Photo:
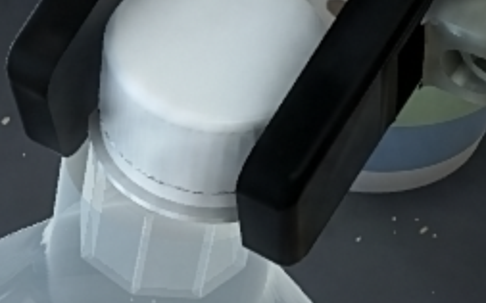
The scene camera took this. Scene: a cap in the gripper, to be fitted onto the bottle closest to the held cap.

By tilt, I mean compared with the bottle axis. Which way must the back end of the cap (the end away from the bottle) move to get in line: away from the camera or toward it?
Away from the camera

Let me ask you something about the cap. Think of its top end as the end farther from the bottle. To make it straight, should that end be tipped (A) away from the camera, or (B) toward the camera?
A

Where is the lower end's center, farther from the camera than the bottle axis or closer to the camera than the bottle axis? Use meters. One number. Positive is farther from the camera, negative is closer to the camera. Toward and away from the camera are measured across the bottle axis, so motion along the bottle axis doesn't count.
-0.003

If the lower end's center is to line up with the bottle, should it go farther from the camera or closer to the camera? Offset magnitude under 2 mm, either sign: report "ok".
Farther

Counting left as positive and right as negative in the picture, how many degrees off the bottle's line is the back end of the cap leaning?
2.7°

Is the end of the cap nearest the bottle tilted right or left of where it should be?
right
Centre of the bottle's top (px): (176, 162)
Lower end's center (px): (205, 135)
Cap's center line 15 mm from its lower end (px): (217, 48)
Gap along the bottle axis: 0.008 m
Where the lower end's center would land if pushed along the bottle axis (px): (195, 182)
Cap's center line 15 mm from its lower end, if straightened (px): (224, 41)
